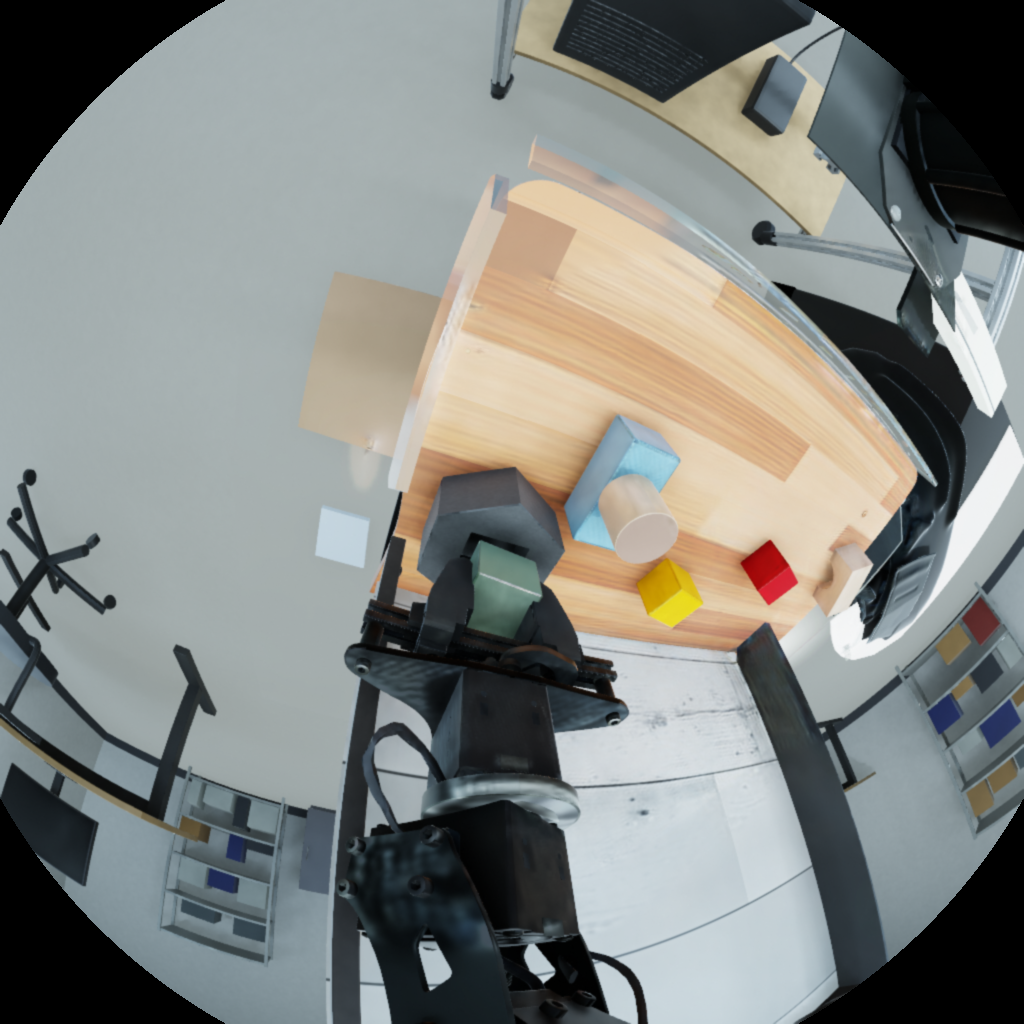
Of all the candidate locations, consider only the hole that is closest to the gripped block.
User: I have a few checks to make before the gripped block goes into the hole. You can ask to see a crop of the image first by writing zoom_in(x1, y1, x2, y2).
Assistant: zoom_in(390, 480, 580, 670)
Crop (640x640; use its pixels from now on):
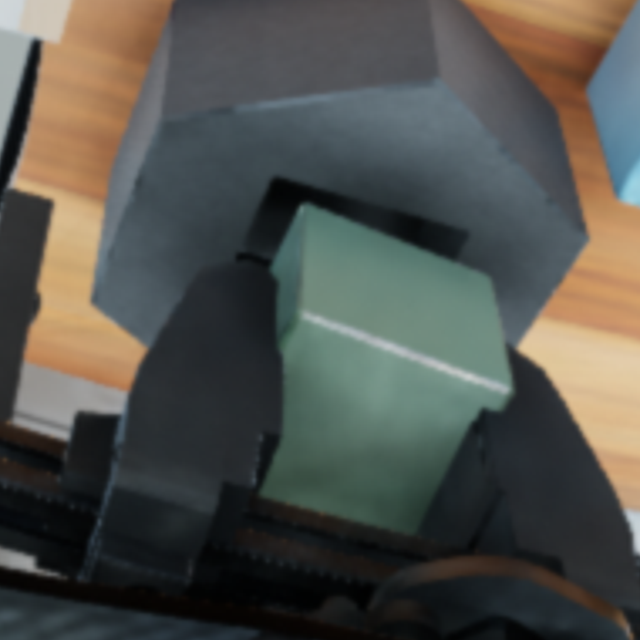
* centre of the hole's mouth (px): (335, 277)
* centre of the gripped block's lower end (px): (354, 319)
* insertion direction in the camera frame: [-0.07, -0.60, 0.80]
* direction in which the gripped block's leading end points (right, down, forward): [-0.05, -0.40, 0.91]
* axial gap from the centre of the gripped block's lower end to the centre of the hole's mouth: 9.3 mm
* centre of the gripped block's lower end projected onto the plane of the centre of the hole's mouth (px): (352, 274)
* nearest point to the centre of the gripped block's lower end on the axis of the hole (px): (337, 321)
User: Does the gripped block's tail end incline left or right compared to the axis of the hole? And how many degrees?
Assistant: 1° left
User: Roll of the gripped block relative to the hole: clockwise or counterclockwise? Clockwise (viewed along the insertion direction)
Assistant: clockwise
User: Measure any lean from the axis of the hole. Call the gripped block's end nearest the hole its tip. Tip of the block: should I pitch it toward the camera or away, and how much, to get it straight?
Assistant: Toward, 13°
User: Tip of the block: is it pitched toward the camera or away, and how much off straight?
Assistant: Away, 13°
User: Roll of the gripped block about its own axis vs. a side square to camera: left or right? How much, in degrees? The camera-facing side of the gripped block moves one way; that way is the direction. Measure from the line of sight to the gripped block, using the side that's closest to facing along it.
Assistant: 26° right
